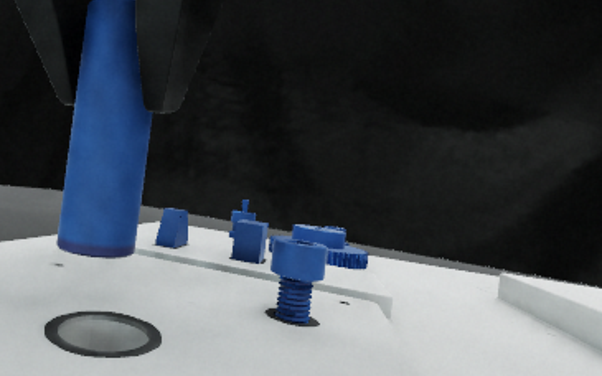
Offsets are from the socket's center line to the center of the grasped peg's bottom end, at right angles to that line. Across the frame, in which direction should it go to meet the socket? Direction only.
right
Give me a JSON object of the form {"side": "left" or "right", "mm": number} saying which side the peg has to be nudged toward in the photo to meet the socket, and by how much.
{"side": "right", "mm": 3.8}
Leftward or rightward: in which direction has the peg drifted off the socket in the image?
Leftward
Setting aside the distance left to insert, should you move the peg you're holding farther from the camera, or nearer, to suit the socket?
Nearer
